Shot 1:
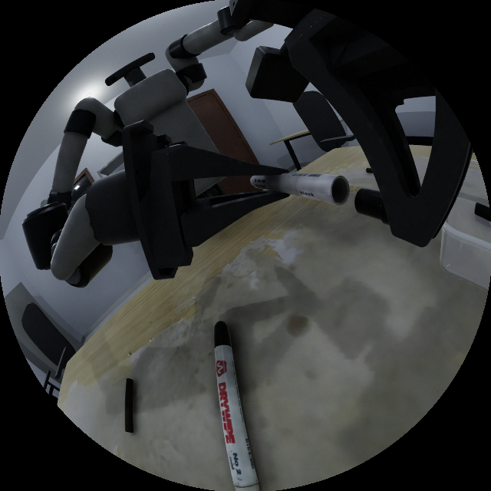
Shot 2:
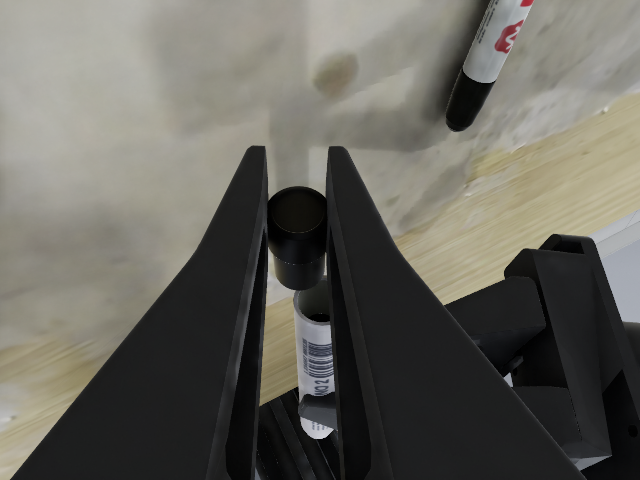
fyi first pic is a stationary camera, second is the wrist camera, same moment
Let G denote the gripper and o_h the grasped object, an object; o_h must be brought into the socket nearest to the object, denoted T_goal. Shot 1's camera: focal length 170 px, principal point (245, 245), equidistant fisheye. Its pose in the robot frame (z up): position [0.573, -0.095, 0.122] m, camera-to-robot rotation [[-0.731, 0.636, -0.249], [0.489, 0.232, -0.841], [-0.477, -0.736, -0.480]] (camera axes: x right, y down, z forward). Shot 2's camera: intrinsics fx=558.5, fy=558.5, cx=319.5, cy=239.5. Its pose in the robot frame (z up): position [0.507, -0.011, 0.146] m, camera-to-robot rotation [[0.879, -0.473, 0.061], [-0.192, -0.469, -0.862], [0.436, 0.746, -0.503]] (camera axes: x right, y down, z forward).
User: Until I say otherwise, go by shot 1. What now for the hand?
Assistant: Shift the object 2.6 mm up in the image and 5.8 mm towards the camera. Then guide it straight in.
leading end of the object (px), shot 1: (361, 200)
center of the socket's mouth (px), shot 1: (340, 190)
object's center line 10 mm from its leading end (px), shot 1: (379, 205)
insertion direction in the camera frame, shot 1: [-0.31, -0.37, 0.88]
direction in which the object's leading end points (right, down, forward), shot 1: [-0.30, -0.34, 0.89]
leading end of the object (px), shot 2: (299, 269)
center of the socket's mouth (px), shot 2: (322, 299)
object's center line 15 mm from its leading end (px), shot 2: (298, 235)
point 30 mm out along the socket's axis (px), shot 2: (324, 228)
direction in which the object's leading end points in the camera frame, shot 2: [-0.02, 0.53, 0.84]
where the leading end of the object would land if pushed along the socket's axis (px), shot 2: (300, 287)
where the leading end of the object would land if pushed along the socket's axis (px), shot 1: (347, 197)
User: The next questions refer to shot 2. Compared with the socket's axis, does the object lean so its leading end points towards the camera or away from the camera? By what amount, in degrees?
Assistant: 2° away
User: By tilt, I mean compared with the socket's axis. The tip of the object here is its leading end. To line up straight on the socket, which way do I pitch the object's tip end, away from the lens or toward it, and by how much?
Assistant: Toward the lens, 2°
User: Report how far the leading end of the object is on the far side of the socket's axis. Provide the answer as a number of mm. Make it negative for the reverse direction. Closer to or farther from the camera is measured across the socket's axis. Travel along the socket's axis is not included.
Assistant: 3.4
